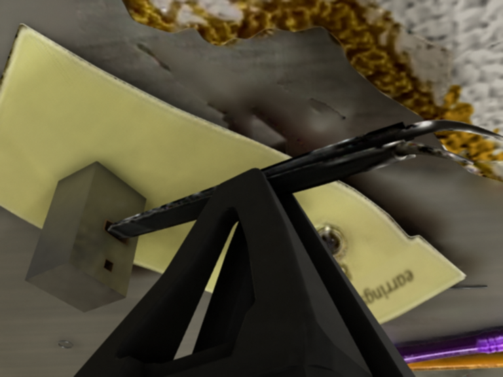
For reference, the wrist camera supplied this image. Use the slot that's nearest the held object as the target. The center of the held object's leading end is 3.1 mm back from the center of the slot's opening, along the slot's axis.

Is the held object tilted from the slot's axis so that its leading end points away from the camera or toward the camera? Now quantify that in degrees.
5° away
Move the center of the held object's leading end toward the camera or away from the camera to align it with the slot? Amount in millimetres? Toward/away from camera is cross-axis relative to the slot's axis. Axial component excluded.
5 mm away
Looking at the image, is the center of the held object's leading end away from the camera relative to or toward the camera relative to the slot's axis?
Toward
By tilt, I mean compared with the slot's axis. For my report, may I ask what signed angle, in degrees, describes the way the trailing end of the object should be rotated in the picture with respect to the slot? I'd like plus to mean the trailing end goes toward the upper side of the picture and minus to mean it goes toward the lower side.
+4°
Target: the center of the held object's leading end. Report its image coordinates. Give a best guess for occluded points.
(114, 232)
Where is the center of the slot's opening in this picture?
(116, 232)
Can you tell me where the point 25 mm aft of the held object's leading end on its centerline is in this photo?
(166, 216)
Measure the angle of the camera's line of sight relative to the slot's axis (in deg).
48
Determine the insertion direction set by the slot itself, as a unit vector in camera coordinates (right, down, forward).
[-0.81, 0.34, 0.47]
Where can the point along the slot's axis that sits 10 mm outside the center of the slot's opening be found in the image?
(136, 223)
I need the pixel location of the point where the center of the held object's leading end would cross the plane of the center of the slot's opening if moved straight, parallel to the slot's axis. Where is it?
(108, 235)
